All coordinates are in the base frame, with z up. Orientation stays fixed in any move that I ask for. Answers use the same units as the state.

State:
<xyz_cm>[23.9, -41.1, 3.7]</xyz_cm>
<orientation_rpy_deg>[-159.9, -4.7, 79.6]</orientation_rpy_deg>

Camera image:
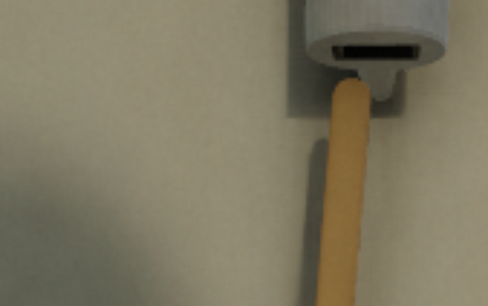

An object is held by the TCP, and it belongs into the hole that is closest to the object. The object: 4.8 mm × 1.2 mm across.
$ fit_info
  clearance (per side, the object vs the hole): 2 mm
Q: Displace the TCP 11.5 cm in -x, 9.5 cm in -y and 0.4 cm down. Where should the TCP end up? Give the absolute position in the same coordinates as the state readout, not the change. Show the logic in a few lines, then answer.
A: Now at [23.9, -41.1, 3.7]
Move by [-11.5, -9.5, -0.4]
x: 23.9 - 11.5 = 12.4
y: -41.1 - 9.5 = -50.6
z: 3.7 - 0.4 = 3.3
So: [12.4, -50.6, 3.3]
